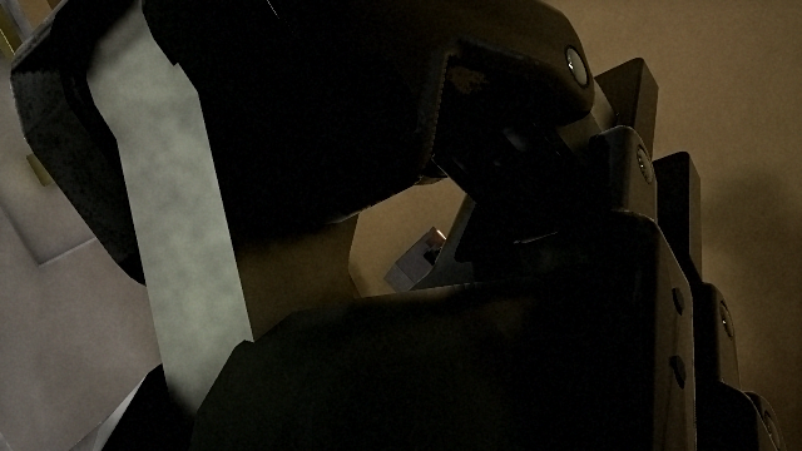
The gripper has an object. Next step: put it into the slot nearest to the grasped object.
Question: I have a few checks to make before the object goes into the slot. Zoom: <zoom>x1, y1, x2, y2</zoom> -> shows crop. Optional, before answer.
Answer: <zoom>380, 180, 510, 310</zoom>
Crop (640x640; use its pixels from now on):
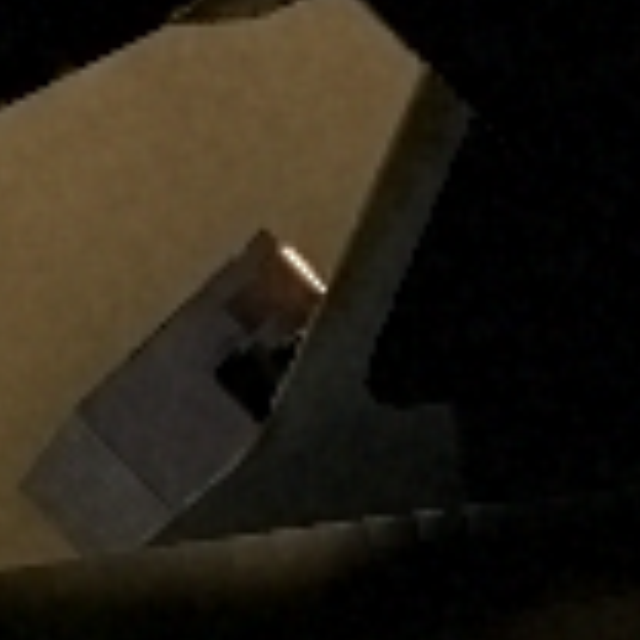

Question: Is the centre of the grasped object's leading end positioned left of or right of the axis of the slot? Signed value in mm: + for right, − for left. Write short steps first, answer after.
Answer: Leading end at (286, 367), slot at (309, 433)
Gap along the axis ≈ 1.7 mm
Pushed straight in, it lands at (282, 370)
Its miss has a component of 25.6 px left
Scale that way ≈ 11.27 px/mm
Offset = 25.6 / 11.27 = 2.3 mm
Answer: -2.3

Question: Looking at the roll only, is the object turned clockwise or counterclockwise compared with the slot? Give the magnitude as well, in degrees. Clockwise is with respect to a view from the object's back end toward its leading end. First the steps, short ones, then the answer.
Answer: Across its leading end, its midline runs from (225, 303) to (347, 431)
Matched to the slot, that would run from (225, 302) to (347, 431)
So it's rolled about 1° counterclockwise
Answer: Counterclockwise, 1 deg

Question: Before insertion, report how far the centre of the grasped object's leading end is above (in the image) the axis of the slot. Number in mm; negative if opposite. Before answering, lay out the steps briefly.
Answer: Leading end at (286, 367), slot at (309, 433)
Gap along the axis ≈ 1.7 mm
Pushed straight in, it lands at (282, 370)
Its miss has a component of 62.8 px up in the image
Scale that way ≈ 11.42 px/mm
Offset = 62.8 / 11.42 = 5.5 mm
Answer: 5.5

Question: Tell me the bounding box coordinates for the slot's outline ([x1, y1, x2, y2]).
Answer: [216, 343, 400, 524]

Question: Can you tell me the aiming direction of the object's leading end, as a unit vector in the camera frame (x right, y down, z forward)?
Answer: [-0.12, 0.18, 0.98]

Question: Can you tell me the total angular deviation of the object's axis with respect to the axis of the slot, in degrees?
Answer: 2 deg
